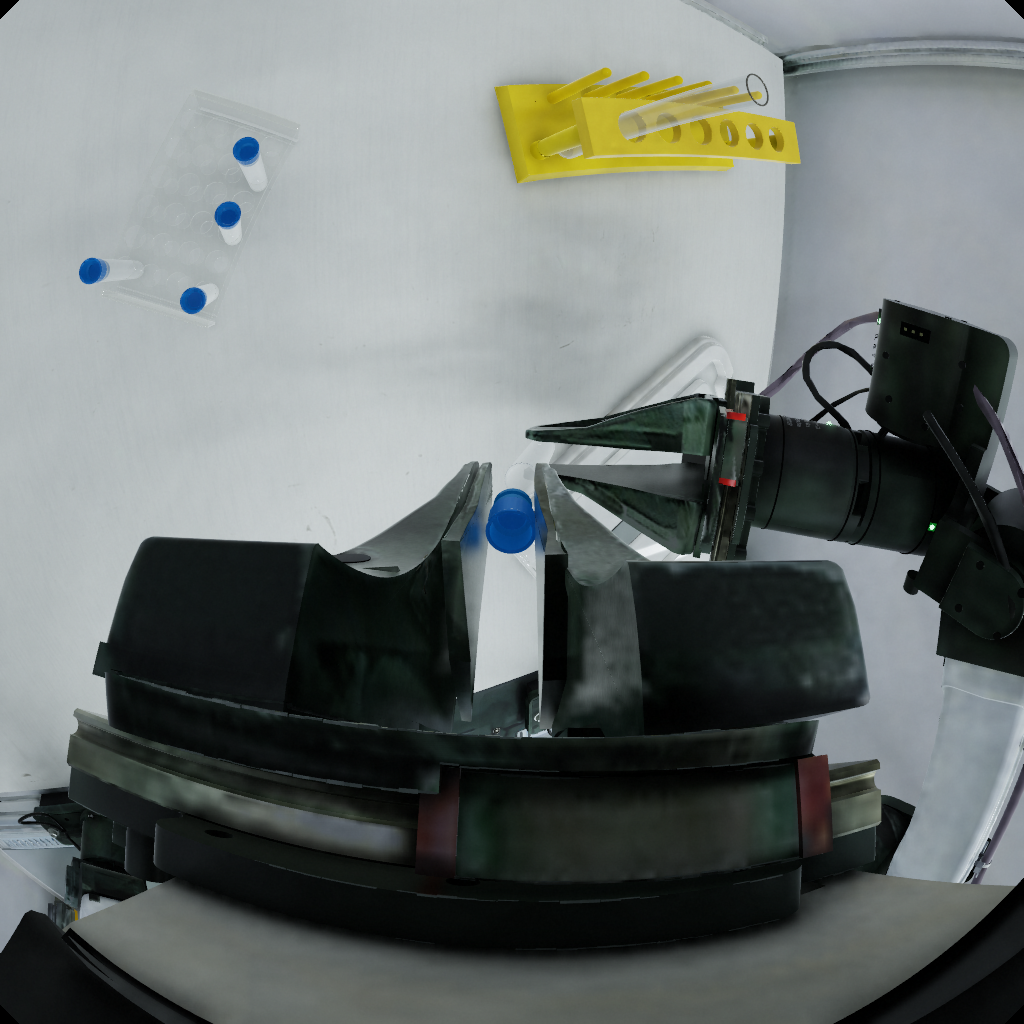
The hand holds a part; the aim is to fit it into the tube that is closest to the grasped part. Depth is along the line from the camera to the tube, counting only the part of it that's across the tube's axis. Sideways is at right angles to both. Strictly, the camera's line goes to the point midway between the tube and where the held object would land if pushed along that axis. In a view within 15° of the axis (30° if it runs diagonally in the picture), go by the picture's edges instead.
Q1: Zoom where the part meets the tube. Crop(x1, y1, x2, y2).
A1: crop(470, 450, 570, 550)
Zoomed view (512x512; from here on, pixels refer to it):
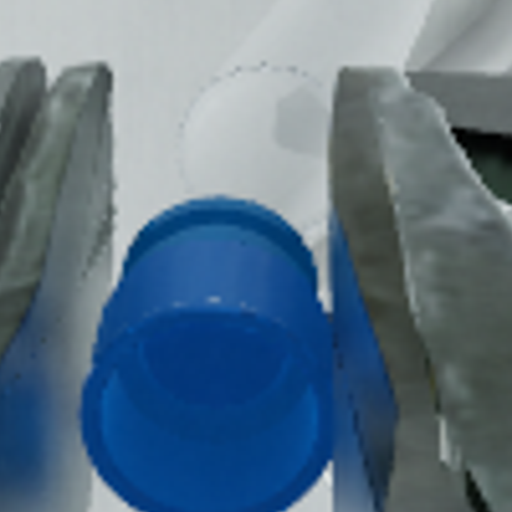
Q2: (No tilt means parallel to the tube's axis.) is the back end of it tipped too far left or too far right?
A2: right
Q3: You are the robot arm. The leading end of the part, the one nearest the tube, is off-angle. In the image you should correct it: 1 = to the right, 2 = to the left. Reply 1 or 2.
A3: 1
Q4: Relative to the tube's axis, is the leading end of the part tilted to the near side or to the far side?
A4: Near side
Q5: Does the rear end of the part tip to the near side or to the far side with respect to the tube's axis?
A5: Far side
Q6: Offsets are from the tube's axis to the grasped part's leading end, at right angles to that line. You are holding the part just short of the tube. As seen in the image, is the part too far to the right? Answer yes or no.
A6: Yes
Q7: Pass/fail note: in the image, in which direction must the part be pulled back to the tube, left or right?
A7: Left
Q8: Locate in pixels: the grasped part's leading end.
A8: (220, 275)
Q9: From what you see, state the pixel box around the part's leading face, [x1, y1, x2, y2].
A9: [121, 185, 319, 362]
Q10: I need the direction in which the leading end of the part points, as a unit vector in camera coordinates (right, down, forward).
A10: [0.04, -0.45, 0.89]
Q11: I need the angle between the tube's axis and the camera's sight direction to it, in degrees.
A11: 16
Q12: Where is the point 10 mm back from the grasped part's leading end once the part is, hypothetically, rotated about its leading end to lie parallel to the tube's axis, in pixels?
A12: (189, 328)
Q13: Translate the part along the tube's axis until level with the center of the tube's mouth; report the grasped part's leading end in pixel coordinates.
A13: (290, 156)
